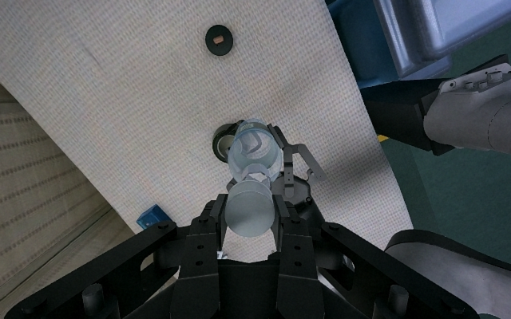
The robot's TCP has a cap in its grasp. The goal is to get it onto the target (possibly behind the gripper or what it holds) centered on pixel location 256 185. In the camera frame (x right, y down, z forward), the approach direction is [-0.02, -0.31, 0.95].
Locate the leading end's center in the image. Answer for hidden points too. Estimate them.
[250, 201]
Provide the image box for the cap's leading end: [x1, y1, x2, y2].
[226, 179, 273, 223]
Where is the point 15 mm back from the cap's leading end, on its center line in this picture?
[249, 210]
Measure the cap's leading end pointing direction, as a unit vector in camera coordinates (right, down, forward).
[-0.02, -0.19, 0.98]
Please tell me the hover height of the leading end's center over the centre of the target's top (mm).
28
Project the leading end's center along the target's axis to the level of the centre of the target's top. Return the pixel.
[250, 185]
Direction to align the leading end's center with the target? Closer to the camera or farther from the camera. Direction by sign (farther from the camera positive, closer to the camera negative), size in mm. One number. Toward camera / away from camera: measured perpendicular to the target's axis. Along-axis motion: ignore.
0
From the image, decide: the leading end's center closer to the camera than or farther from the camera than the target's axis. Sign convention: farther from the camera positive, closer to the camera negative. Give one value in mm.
0
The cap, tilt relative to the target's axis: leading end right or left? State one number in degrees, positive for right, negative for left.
0
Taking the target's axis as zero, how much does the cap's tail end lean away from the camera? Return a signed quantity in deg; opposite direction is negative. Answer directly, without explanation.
-7
